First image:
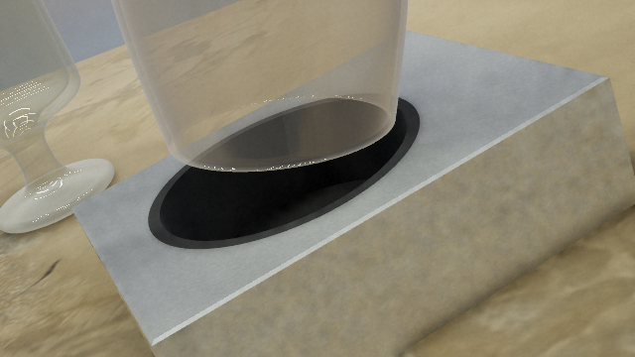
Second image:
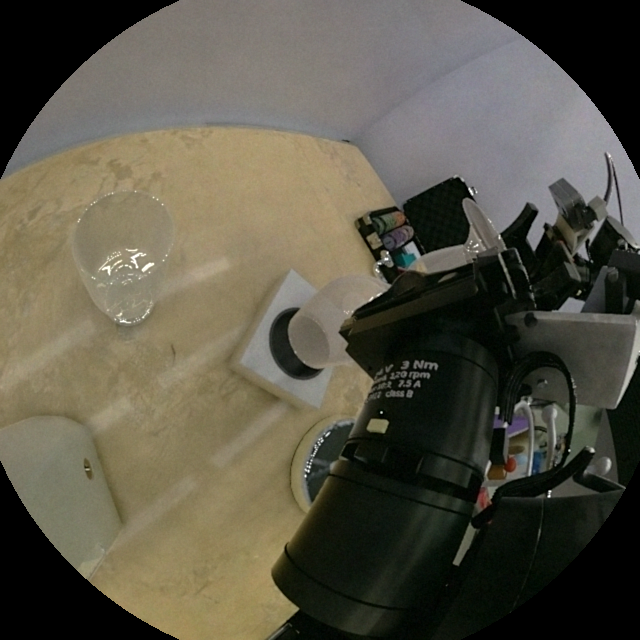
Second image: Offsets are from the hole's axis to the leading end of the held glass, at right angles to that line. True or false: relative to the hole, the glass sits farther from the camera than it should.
True

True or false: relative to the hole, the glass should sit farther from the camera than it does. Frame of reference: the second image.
False

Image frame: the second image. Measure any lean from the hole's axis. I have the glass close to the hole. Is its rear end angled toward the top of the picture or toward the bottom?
Top

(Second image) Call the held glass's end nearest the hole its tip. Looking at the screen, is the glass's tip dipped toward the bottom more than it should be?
Yes

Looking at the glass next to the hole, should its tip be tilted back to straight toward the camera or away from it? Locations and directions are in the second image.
Its tip should be tilted back away from the camera.

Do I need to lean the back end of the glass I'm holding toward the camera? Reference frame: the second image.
Yes.

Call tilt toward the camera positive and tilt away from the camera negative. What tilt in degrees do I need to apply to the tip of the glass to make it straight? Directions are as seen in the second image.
-11.7°
